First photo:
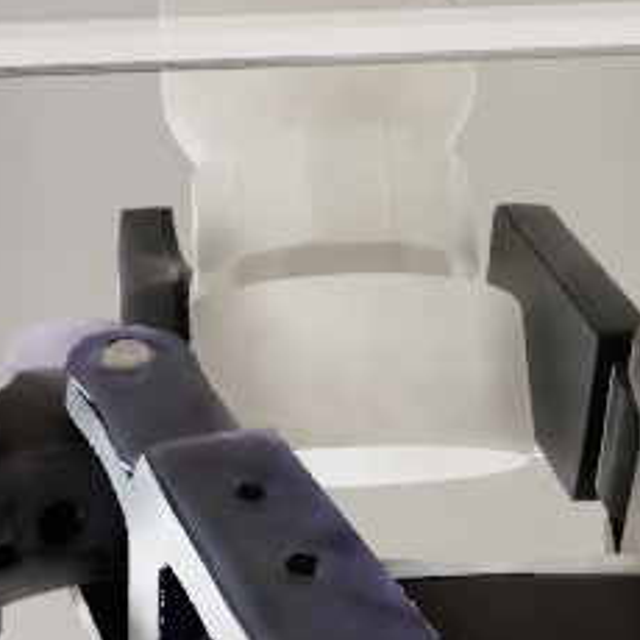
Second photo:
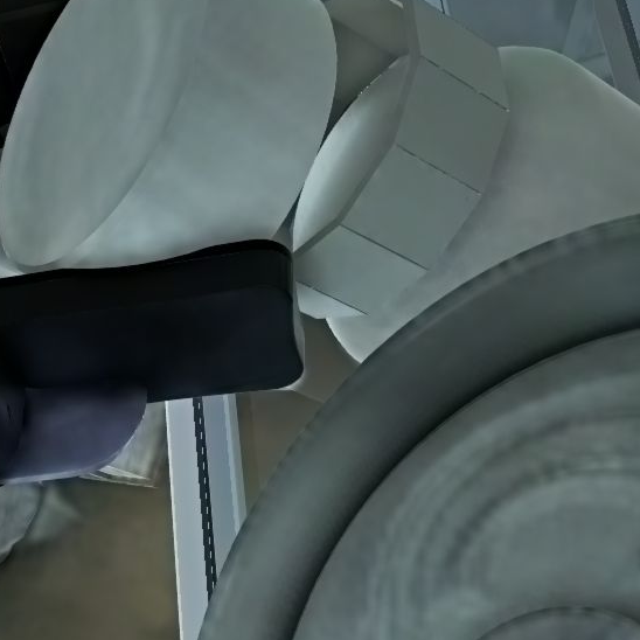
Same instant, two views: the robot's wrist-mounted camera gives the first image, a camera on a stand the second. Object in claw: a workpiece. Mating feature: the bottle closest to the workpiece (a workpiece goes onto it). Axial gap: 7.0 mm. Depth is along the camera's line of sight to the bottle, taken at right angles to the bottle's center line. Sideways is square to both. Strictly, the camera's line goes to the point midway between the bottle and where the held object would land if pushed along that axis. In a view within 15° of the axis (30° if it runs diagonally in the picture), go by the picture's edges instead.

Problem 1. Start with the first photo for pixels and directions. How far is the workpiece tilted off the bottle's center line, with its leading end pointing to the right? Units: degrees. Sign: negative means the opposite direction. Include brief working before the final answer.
Leading end at (340, 317)
10 mm back along its center line: (345, 397)
If it were straight, that would be at (346, 397)
The difference has a component of 0.9 px to the left
At about 8.19 px/mm, that's 0.9 / 8.19 = 0.1 mm
Its rear end leans asin(0.1 / 10) = 1° that way, so its leading end points to the right
Final answer: 1
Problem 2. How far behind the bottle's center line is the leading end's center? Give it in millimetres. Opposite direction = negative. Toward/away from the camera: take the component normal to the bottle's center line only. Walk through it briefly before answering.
The first photo: leading end at (340, 317), bottle at (334, 284)
The second photo: leading end at (205, 162), bottle at (297, 131)
Let g be the gap along the axis, d the offset away from the first photo's camera, and s the offset to the right in the first photo
s ≈ 0.4 mm
In the first photo it looks 4.2 mm out along the axis: 0.96 g + 0.27 d = 4.2
In the second photo it looks 8.3 mm across the axis (down is positive): -0.91 d - 0.42 s = 8.3
Solving: g = 7.0 mm, d = -9.3 mm
Final answer: -9.3
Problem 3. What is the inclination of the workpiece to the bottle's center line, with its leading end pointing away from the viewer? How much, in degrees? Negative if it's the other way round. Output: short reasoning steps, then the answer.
Leading end at (340, 317)
10 mm back along its center line: (345, 397)
If it were straight, that would be at (346, 397)
The difference has a component of 0.5 px away from the viewer
At about 1.59 px/mm, that's 0.5 / 1.59 = 0.3 mm
Its rear end leans asin(0.3 / 10) = 2° that way, so its leading end points toward the viewer
Final answer: -2
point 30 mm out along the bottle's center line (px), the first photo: (352, 515)
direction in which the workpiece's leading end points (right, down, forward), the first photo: [-0.02, -0.93, 0.36]
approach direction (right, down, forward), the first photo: [-0.03, -0.92, 0.39]
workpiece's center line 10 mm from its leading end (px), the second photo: (145, 128)
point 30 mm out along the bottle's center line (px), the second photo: (101, 21)
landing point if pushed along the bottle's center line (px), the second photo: (247, 184)
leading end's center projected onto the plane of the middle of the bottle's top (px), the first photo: (335, 264)
